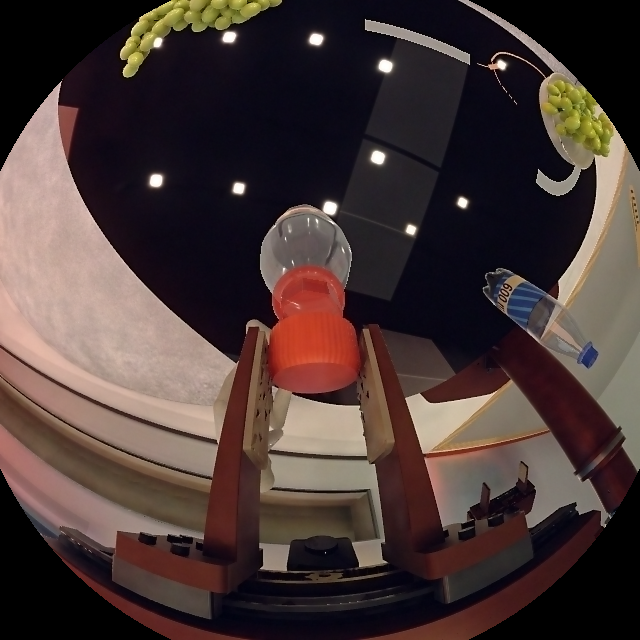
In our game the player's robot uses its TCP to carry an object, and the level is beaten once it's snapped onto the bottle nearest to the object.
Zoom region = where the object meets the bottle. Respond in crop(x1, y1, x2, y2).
crop(250, 280, 380, 410)
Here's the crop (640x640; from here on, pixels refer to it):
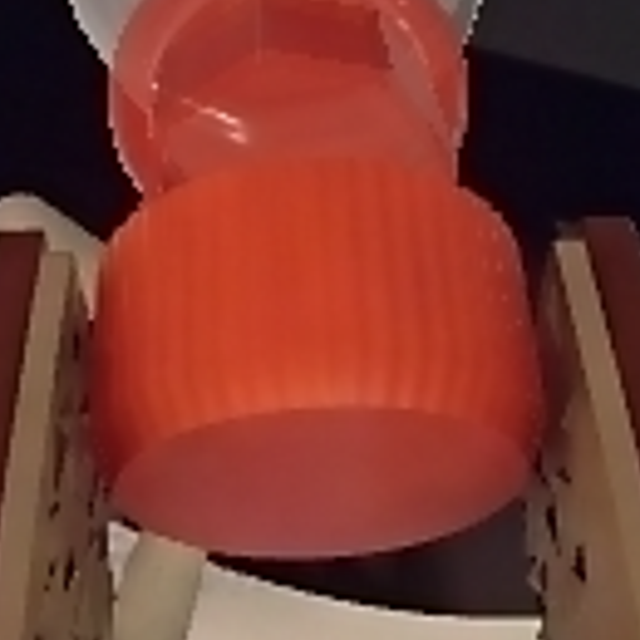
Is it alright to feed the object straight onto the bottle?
No. Tilt the object's tail end 25° toward the camera, pivoting on its leading end. Shift the object 2.8 mm toward the camera. Then slide it straight on.
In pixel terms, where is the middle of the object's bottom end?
(308, 285)
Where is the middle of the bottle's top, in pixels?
(296, 198)
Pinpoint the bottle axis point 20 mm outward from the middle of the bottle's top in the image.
(309, 360)
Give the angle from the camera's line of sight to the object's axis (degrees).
59°
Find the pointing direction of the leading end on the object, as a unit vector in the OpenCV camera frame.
[-0.07, -0.81, 0.58]
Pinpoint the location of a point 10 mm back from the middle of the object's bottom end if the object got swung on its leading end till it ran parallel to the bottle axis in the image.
(316, 372)
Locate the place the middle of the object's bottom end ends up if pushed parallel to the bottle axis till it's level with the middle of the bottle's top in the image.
(303, 228)
